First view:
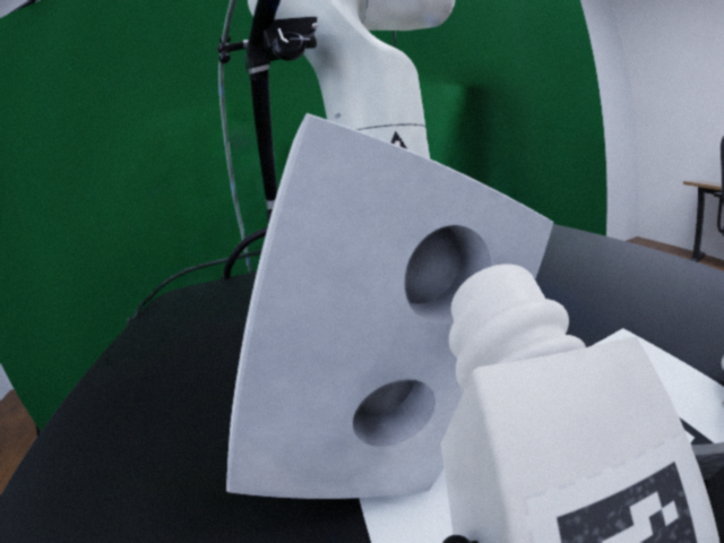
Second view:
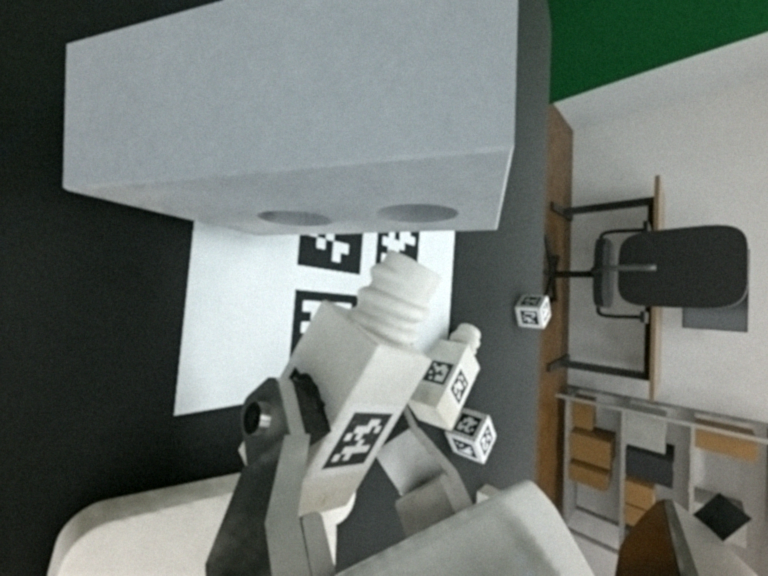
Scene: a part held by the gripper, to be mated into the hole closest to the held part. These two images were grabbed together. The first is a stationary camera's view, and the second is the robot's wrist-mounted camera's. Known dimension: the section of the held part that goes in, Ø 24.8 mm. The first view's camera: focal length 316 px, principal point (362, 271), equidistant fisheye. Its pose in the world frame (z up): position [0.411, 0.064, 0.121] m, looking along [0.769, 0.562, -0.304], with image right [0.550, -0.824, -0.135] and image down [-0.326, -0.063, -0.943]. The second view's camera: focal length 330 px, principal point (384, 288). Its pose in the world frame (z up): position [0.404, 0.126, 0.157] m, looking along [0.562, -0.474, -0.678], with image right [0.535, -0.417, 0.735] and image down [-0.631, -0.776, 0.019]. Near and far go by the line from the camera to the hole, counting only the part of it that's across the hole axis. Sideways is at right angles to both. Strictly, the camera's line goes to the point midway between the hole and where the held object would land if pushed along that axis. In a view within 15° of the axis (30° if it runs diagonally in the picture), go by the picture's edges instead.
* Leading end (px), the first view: (493, 298)
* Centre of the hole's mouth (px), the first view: (451, 276)
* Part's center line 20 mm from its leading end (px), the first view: (524, 374)
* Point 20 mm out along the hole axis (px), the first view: (500, 302)
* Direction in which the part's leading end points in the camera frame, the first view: [-0.03, -0.65, 0.76]
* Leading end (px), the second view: (416, 263)
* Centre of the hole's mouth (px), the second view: (416, 214)
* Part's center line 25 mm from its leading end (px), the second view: (378, 329)
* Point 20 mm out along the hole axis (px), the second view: (415, 276)
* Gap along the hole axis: 15.8 mm
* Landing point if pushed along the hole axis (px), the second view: (417, 215)
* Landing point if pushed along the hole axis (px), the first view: (456, 278)
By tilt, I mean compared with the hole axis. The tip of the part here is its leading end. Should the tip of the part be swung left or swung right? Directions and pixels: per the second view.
It should be swung left.
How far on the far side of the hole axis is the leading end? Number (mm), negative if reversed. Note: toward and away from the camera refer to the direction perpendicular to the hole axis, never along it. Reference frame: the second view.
1.7
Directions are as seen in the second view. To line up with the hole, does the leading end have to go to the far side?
No
